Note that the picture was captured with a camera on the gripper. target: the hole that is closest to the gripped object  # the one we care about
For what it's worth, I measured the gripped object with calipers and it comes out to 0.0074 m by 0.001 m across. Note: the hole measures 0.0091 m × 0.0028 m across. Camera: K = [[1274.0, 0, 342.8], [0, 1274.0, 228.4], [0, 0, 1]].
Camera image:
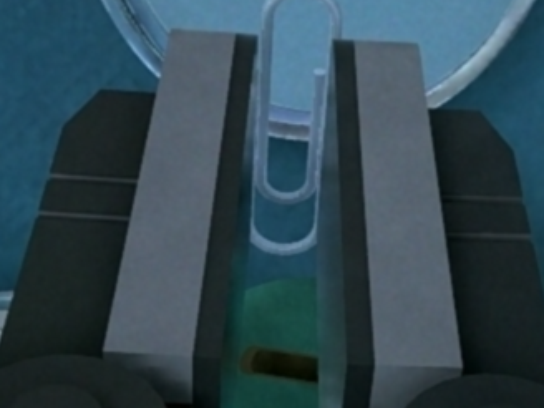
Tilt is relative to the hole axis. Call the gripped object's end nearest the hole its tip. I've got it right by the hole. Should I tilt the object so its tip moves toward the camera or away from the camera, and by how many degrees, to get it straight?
Tip away from the camera, 5°

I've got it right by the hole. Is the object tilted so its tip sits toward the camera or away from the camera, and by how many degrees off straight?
Tip toward the camera, 5°

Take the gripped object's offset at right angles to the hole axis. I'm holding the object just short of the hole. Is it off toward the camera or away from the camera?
It's off away from the camera.

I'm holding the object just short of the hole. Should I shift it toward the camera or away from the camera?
I should shift it toward the camera.

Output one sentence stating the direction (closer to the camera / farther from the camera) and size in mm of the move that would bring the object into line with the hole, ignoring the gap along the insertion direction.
Move it 4 mm closer to the camera.

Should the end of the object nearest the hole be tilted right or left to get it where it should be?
right

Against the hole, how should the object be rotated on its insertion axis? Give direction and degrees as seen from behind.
Clockwise 13°

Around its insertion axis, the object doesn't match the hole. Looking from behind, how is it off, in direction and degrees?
Counter-clockwise by 13°

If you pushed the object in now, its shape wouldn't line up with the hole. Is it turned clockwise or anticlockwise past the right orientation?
It's turned anticlockwise past it.
